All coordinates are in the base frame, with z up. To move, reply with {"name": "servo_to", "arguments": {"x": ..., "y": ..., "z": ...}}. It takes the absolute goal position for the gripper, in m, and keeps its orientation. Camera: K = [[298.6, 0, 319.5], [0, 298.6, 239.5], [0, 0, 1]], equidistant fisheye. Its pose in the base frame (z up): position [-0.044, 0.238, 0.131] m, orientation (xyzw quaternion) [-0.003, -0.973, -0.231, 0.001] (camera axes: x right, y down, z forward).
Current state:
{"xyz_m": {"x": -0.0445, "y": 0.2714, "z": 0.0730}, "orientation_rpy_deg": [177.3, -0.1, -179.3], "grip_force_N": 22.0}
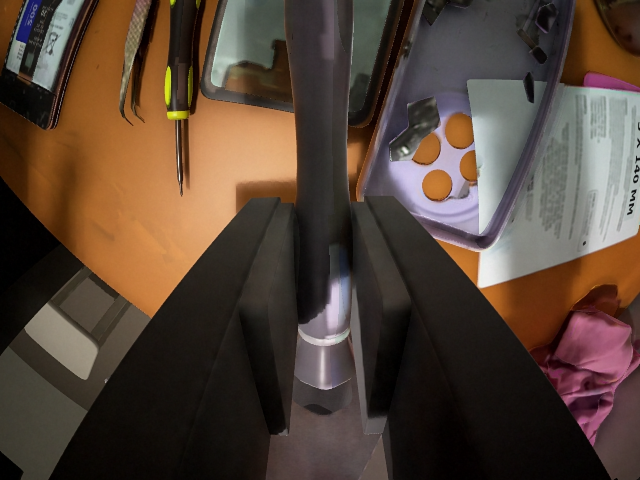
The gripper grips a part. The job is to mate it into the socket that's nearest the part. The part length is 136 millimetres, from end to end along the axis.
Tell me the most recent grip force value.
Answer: 22.0 N
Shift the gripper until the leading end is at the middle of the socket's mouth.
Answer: {"name": "servo_to", "arguments": {"x": -0.0437, "y": 0.2824, "z": 0.0725}}
